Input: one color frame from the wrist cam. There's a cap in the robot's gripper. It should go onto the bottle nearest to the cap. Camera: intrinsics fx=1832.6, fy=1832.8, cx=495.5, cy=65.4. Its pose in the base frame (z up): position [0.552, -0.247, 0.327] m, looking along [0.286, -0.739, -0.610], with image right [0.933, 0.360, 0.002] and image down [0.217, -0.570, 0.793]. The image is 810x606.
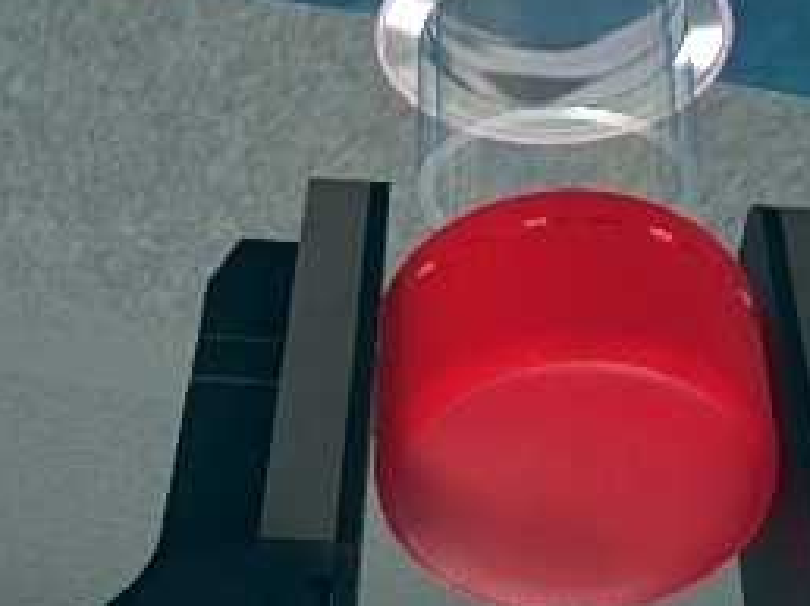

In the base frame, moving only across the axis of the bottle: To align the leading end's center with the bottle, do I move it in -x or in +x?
+x
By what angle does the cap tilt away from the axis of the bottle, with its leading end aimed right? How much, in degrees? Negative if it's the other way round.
-2
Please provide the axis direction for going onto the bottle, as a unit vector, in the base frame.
[0.00, 0.00, -1.00]
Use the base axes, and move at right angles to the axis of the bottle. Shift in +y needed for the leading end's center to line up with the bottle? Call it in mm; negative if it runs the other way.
-3.0
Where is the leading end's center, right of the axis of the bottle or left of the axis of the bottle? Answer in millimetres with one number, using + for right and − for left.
+0.3
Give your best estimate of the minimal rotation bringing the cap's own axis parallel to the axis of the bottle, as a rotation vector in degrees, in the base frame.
[17, 6, 0]
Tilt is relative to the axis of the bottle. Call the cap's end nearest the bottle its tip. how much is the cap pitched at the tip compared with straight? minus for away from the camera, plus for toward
-18°
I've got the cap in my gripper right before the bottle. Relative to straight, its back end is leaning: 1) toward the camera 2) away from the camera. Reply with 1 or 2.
1
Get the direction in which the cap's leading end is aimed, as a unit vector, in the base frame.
[0.10, -0.29, -0.95]
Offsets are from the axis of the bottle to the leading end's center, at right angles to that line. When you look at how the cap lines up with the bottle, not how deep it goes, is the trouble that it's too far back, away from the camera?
No
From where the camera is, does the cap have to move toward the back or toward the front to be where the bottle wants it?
back
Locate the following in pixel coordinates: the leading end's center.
(566, 336)
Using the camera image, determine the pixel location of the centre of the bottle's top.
(558, 191)
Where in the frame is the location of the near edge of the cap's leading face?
(560, 187)
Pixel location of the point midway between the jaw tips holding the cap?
(562, 323)
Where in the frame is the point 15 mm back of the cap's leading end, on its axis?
(576, 477)
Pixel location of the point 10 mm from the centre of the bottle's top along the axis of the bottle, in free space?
(561, 290)
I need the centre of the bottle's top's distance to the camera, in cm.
16.0 cm
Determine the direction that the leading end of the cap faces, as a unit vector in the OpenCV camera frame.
[-0.02, -0.57, 0.82]
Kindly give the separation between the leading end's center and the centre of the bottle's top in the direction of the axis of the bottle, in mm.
16.1 mm
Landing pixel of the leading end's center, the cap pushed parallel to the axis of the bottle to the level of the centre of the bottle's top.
(561, 171)
